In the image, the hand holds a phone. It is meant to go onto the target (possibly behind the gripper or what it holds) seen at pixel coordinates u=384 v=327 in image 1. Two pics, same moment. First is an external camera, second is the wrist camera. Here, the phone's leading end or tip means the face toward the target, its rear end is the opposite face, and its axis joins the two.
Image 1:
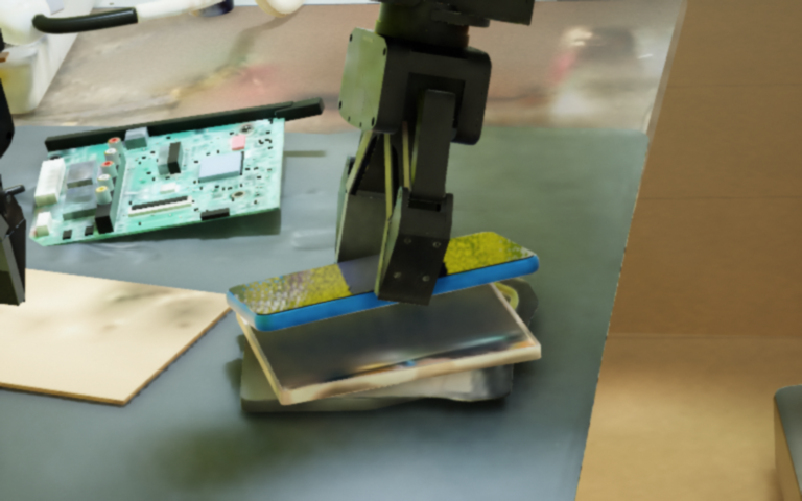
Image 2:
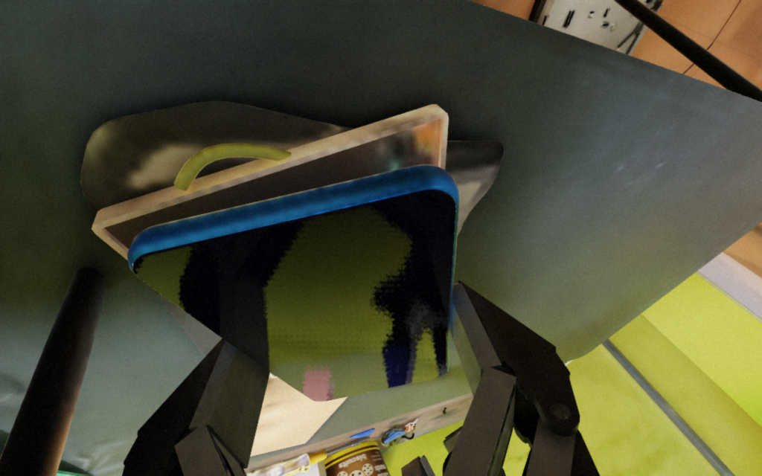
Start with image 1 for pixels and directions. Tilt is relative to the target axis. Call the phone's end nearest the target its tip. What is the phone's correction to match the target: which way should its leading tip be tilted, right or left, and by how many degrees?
Left, 4 degrees

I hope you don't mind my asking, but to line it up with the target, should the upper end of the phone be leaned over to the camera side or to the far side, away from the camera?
Camera side

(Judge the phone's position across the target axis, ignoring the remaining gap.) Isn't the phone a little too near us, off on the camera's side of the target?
Yes

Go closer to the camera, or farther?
Farther.

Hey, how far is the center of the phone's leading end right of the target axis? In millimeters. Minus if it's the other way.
0.5

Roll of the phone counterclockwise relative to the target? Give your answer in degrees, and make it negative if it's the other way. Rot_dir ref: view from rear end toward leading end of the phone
1

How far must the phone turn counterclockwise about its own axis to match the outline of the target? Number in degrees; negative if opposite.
-1
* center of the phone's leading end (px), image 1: [381, 288]
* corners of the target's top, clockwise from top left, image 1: [239, 308], [475, 266], [536, 347], [283, 395]
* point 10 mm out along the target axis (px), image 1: [382, 309]
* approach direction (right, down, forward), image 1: [0.07, 0.91, 0.40]
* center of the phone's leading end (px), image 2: [351, 322]
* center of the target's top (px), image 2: [334, 282]
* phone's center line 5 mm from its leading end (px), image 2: [352, 334]
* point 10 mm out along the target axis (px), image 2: [339, 299]
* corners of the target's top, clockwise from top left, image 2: [99, 225], [440, 115], [439, 307], [274, 374]
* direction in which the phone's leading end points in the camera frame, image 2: [-0.15, -0.76, 0.64]
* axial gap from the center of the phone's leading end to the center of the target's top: 22.4 mm
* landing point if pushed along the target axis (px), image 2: [337, 280]
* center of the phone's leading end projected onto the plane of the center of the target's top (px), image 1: [385, 328]
